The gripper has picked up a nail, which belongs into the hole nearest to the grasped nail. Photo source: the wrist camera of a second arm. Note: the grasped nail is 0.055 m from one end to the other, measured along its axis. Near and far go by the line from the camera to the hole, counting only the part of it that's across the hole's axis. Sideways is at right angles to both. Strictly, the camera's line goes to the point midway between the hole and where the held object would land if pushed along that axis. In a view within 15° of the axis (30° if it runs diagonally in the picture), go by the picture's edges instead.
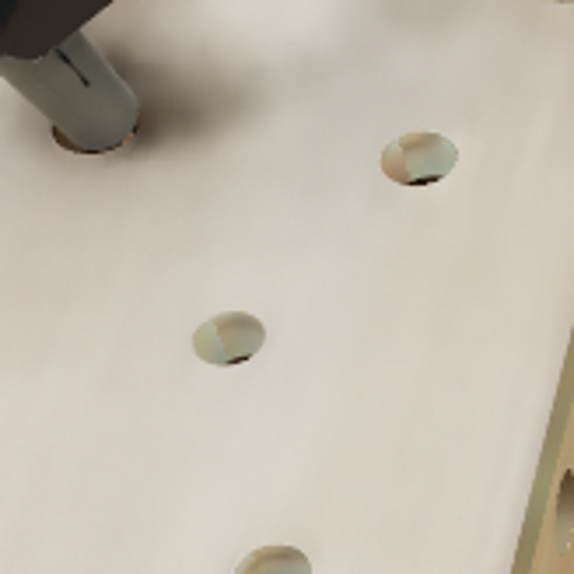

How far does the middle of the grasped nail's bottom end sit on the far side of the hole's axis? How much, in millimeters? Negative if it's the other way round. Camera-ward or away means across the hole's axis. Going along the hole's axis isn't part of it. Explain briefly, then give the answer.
Leading end at (101, 115), hole at (96, 122)
Gap along the axis ≈ 4.5 mm
Pushed straight in, it lands at (109, 134)
Its miss has a component of 15.4 px towards the camera
Scale that way ≈ 3.8 px/mm
Offset = 15.4 / 3.8 = 4.1 mm
Answer: -4.1
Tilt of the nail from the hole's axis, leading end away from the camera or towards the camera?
Away
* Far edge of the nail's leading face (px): (86, 85)
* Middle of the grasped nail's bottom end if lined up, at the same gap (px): (88, 104)
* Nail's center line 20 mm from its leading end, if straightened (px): (64, 28)
